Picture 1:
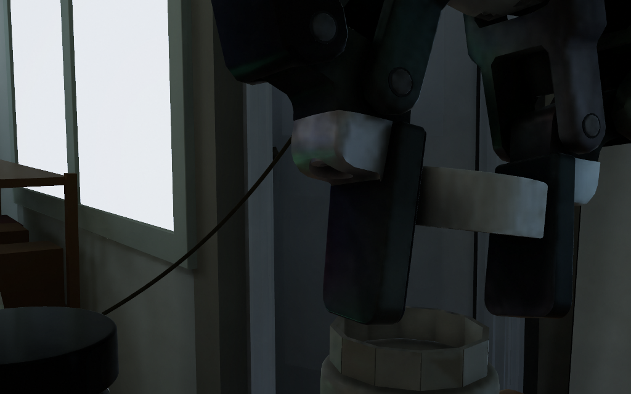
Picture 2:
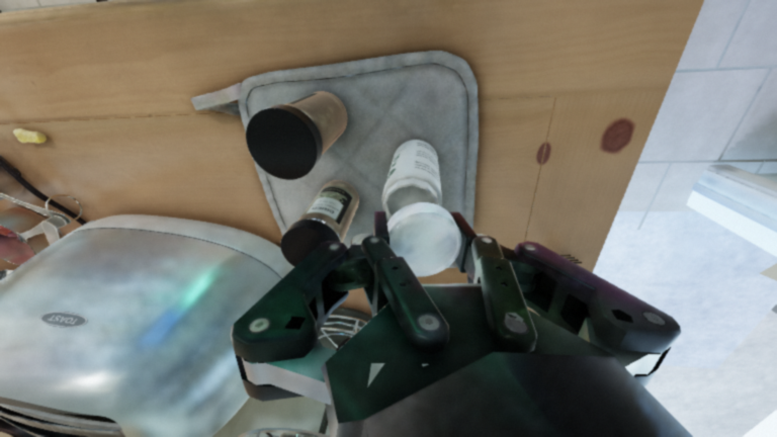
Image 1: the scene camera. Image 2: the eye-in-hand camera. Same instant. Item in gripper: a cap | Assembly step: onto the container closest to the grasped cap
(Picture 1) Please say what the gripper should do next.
Tilt the cap's rear end 4° left and 9° toward the camera, pivoting on its leading end. Move the cap 7.4 mm left and 1.4 mm toward the camera. Then slide it straight on.

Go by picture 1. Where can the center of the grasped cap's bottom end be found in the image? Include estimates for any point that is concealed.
(445, 228)

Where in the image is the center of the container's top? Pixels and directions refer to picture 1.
(409, 326)

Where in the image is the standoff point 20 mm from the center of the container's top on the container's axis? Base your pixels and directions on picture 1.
(411, 239)

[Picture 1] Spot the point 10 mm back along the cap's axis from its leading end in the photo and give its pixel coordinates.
(450, 183)

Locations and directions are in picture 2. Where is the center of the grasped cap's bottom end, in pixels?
(420, 235)

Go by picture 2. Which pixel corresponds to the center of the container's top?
(410, 209)

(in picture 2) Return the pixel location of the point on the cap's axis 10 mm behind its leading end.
(423, 244)

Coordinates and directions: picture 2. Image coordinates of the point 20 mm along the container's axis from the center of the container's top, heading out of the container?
(409, 226)

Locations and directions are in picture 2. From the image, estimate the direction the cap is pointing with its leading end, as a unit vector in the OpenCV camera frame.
[-0.05, -0.47, 0.88]

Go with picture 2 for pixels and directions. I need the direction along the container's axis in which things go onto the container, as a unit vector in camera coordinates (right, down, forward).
[0.10, -0.52, 0.85]

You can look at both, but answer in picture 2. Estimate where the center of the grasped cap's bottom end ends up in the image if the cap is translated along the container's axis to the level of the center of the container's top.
(420, 214)

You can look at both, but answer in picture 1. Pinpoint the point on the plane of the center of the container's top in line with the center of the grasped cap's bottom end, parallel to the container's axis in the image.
(442, 326)

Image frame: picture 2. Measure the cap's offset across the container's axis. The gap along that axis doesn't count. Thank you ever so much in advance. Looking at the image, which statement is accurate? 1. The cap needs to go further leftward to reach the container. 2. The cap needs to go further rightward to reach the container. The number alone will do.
1

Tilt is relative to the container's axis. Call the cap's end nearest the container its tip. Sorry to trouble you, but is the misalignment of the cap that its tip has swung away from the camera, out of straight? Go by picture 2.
Yes

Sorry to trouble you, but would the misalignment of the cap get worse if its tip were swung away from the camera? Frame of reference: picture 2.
Yes
